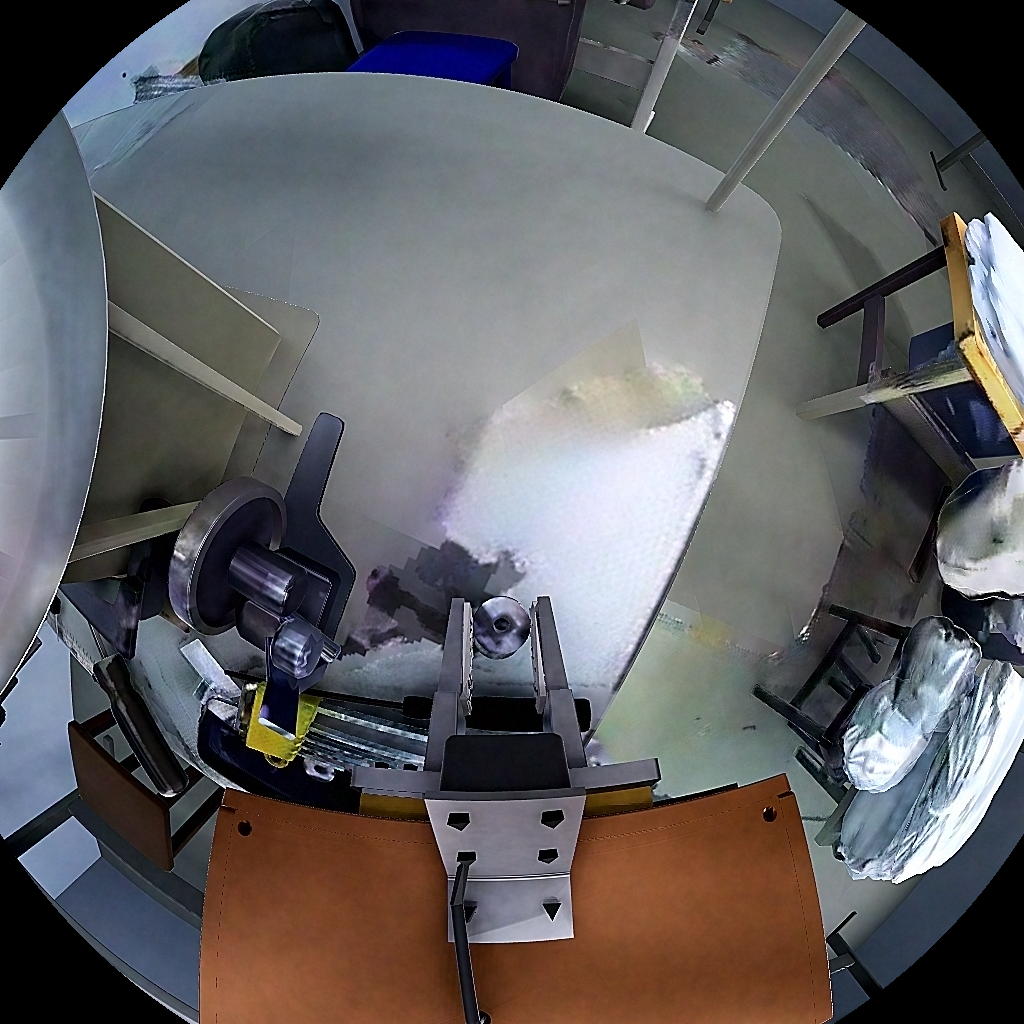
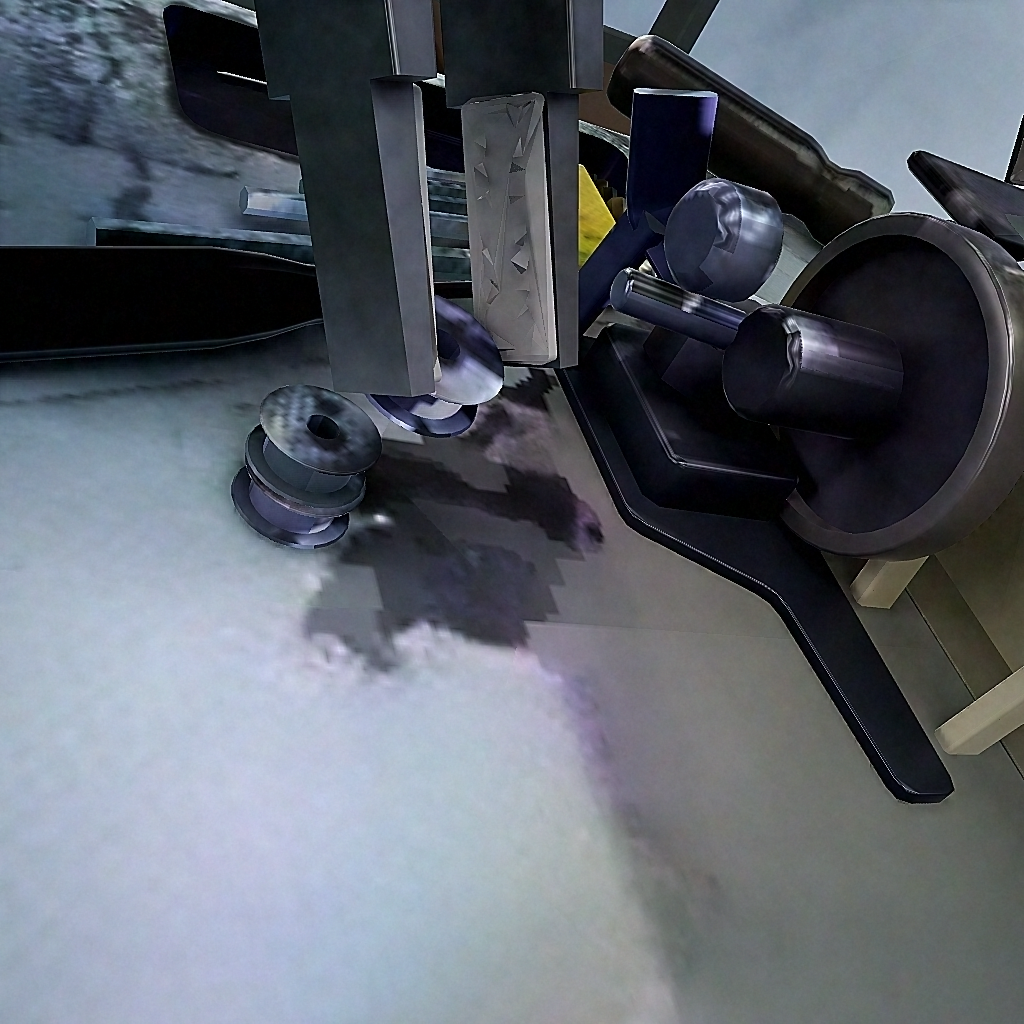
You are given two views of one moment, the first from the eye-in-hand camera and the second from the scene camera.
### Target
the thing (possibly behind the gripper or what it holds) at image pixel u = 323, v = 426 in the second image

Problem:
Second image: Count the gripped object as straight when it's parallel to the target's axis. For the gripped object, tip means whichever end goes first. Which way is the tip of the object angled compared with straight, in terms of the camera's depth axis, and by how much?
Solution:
Away from the camera, 5.5°
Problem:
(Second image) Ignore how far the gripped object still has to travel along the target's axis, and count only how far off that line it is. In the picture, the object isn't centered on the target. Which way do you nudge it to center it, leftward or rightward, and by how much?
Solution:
Leftward, 9.9 mm
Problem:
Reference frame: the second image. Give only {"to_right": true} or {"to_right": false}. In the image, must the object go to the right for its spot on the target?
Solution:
{"to_right": false}
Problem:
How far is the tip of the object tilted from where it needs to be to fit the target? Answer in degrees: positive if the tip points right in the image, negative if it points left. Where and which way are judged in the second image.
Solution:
-7.3°
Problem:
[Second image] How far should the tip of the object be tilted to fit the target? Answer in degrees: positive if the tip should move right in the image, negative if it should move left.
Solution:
+7.3°
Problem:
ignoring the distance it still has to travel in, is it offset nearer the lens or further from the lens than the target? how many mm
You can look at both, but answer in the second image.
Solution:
nearer the lens, 10.0 mm
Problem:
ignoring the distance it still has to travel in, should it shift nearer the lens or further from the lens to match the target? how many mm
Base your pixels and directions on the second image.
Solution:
further from the lens, 10.0 mm
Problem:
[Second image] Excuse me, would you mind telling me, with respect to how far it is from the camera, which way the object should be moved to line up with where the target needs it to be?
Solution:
Farther from the camera
